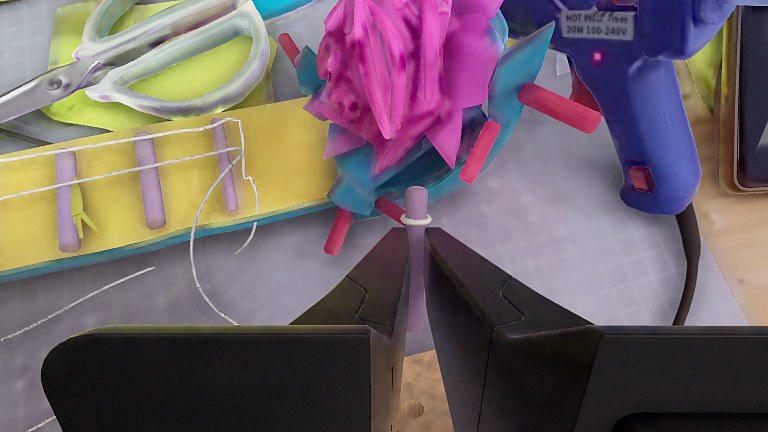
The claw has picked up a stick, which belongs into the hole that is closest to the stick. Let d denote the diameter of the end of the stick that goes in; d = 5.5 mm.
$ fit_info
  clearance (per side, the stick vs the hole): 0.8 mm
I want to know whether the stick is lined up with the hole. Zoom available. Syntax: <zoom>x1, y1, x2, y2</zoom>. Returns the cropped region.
<zoom>270, 172, 530, 432</zoom>
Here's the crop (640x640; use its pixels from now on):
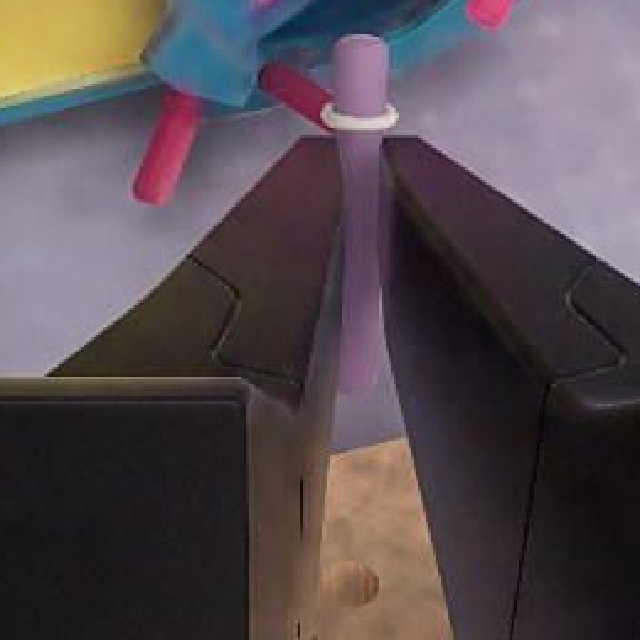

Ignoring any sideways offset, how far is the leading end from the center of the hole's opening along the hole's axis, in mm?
26.2 mm

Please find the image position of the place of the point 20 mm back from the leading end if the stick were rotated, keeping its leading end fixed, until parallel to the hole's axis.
[353, 224]

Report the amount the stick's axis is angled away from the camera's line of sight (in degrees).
58

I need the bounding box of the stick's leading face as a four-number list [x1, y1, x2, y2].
[327, 373, 376, 400]

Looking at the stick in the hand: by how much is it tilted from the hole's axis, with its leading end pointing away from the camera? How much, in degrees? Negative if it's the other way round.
-2

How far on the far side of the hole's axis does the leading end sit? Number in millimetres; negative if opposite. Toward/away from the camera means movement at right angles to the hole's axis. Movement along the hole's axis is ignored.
1.7

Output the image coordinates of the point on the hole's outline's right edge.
[379, 584]

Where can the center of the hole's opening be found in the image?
[349, 583]

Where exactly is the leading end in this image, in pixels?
[351, 386]

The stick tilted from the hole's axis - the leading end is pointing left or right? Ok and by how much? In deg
1 degree left
